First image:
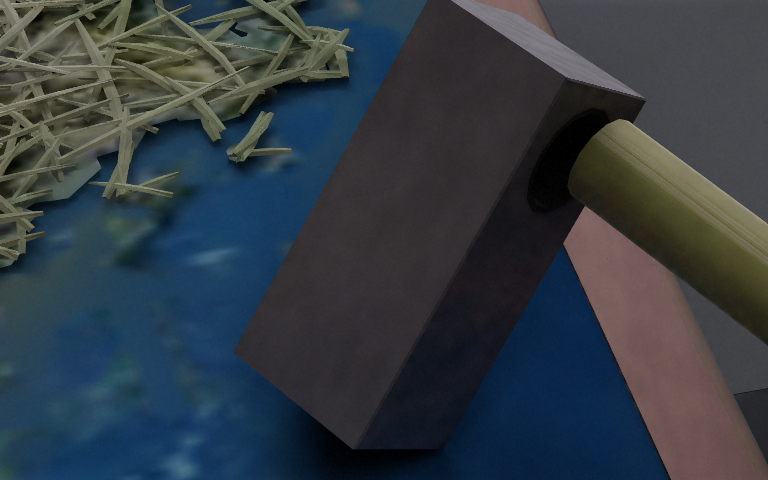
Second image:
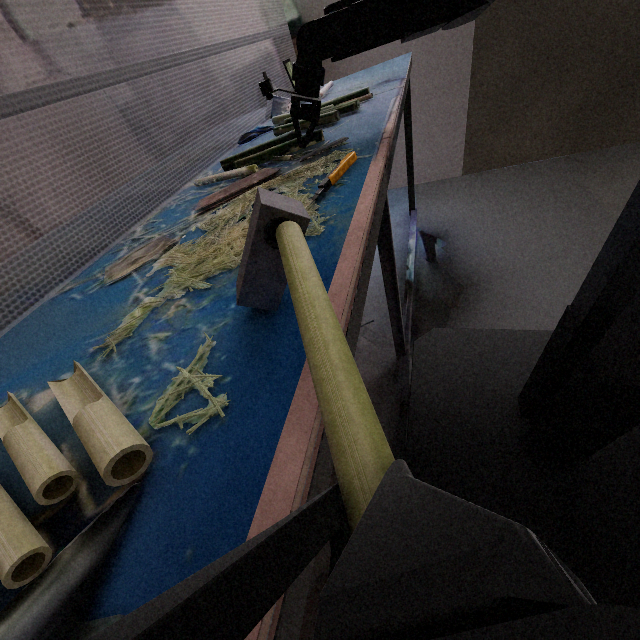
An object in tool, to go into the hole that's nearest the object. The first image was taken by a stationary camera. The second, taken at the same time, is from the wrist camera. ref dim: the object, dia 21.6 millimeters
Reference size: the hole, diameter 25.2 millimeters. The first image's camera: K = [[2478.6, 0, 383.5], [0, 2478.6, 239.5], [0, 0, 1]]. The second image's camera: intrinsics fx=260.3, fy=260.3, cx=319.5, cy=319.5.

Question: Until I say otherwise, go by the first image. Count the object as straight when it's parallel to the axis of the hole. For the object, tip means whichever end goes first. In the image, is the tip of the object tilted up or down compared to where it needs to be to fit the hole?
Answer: up
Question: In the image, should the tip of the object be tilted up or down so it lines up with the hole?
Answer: down
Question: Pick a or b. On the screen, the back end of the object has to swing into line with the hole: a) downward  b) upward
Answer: b
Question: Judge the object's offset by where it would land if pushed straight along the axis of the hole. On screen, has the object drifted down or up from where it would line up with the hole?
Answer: Up
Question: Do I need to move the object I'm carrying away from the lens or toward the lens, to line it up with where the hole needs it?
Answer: I need to move it toward the lens.
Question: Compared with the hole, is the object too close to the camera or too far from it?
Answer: Too far
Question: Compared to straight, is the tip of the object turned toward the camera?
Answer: Yes
